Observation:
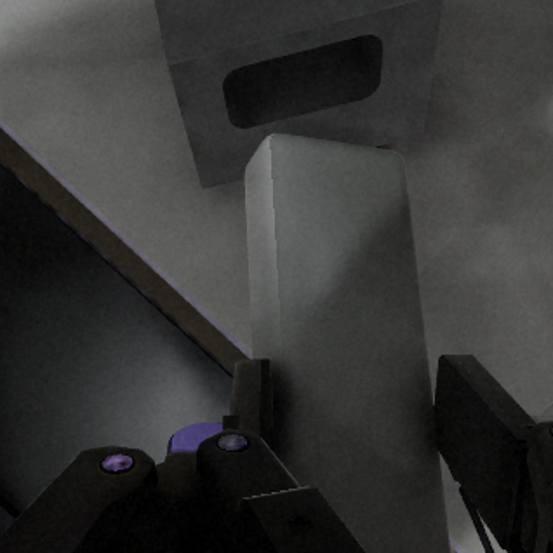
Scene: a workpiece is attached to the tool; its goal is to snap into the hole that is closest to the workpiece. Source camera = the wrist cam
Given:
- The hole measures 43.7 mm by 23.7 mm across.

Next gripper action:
Tilt the workpiece's rear end 10 degrees right and 5 degrees toward the camera, pivoting on its leading end. Turn it 25 degrees counterclockwise, as seen from its rear end. Then slide it straight in.

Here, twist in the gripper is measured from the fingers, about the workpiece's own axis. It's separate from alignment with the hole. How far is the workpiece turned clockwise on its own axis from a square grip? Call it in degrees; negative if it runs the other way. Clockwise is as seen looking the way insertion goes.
18

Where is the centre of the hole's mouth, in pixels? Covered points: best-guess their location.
(303, 84)

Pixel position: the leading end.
(323, 154)

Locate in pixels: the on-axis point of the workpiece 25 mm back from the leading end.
(330, 242)

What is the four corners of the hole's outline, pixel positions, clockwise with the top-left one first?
(219, 72), (384, 30), (379, 95), (231, 132)

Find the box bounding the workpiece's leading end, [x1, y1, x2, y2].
[245, 126, 403, 180]

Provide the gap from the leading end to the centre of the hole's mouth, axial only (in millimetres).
25

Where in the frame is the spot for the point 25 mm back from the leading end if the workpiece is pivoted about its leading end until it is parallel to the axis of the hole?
(347, 234)

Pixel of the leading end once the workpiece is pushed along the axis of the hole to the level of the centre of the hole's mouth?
(302, 83)

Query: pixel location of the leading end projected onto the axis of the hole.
(324, 155)
